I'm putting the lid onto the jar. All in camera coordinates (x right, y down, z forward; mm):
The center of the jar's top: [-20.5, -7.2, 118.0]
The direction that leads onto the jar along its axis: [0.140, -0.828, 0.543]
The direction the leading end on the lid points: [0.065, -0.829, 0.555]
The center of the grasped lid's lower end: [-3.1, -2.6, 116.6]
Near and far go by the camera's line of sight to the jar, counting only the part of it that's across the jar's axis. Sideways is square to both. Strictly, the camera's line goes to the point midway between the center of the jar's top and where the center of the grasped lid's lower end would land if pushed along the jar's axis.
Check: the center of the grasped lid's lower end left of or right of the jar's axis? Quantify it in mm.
17.7 mm right

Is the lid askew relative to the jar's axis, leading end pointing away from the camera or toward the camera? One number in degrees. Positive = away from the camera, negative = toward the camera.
1

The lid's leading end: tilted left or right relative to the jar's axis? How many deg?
4° left
